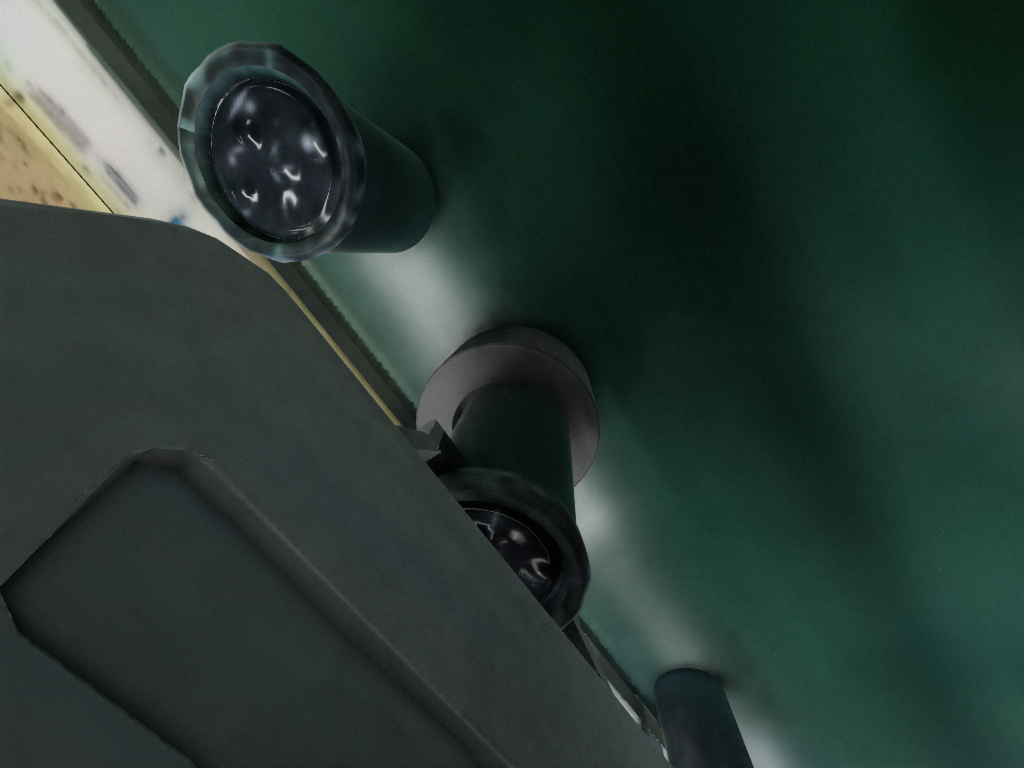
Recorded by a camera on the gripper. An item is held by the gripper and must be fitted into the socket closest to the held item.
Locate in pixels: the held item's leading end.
(515, 430)
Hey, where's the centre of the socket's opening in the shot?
(505, 433)
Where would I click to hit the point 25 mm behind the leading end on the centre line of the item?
(509, 453)
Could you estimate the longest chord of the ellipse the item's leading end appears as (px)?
105
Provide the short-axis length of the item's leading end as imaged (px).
93
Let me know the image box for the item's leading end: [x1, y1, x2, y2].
[463, 381, 567, 474]
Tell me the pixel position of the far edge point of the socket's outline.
(494, 477)
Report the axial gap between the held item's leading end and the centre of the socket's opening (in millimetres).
4.4
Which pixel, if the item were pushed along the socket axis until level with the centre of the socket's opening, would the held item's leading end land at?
(516, 426)
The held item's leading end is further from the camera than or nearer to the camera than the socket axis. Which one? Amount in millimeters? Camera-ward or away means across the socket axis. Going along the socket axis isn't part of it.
5.8 mm nearer
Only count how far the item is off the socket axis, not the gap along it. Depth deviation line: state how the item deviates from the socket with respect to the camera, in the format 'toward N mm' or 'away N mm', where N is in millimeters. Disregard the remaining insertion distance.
toward 5.8 mm
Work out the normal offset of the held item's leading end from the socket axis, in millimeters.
7.6
